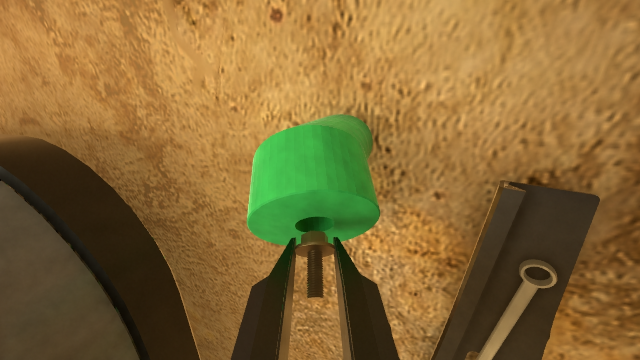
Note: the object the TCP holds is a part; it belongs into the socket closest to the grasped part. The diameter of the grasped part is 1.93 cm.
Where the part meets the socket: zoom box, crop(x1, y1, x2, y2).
crop(220, 180, 390, 350)
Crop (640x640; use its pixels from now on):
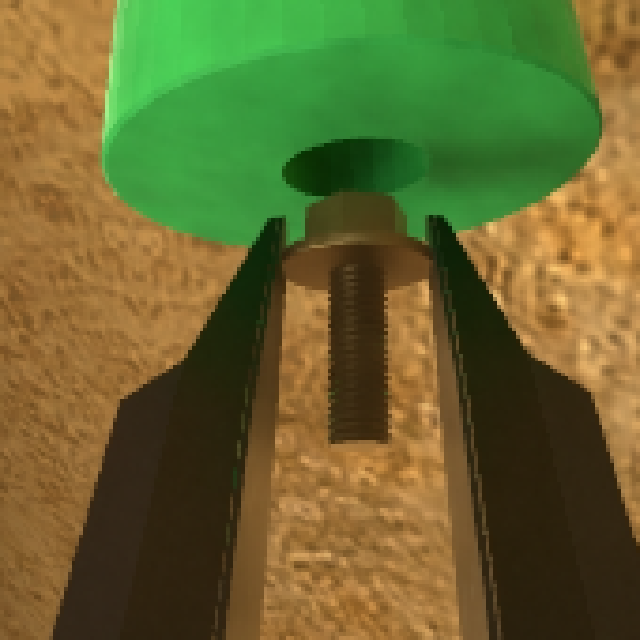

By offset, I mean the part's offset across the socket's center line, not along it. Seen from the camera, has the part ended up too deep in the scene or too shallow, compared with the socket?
Too shallow

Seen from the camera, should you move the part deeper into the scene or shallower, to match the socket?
Deeper

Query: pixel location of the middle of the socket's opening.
x=356, y=170

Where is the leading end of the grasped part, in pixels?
x=356, y=208

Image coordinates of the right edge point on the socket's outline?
x=431, y=164

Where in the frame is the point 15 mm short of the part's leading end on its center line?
x=357, y=329

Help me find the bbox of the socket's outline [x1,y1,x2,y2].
[282, 137, 430, 198]

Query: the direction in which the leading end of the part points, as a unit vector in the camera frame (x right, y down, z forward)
[-0.02, -0.81, 0.58]

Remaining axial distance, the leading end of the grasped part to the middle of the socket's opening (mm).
8 mm

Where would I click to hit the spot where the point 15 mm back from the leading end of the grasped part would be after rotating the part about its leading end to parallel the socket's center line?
x=365, y=329

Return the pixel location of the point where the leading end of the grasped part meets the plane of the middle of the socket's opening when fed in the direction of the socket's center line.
x=352, y=152
